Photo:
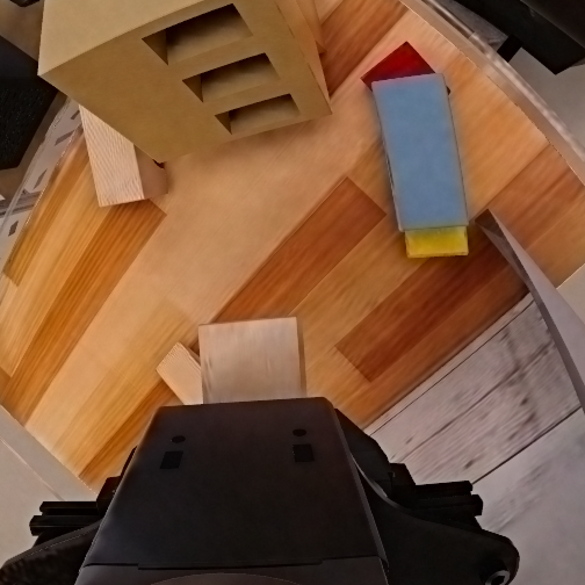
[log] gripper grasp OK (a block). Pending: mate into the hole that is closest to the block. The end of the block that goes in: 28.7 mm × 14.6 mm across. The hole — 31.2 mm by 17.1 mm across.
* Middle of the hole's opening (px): (232, 78)
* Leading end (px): (251, 320)
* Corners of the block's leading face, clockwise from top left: (197, 323), (296, 314), (302, 318), (211, 326)
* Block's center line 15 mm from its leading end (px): (255, 371)
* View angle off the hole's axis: 51°
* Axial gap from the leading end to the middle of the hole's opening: 90 mm
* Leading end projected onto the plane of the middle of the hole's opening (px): (222, 75)
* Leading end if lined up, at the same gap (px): (261, 321)
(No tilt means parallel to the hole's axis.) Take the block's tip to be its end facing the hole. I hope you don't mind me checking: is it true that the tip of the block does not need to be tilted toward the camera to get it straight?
Yes
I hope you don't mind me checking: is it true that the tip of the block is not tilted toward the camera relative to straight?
No
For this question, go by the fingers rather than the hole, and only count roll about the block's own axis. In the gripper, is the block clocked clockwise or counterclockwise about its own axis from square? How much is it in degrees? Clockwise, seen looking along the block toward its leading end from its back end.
11° counterclockwise
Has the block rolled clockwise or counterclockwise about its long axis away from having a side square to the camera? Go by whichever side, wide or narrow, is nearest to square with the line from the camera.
Counterclockwise
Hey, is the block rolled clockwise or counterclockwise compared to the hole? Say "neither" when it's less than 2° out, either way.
Clockwise
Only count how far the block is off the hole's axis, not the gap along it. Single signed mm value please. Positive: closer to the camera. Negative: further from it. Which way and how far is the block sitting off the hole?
3
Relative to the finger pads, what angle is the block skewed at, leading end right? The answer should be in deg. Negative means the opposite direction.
0
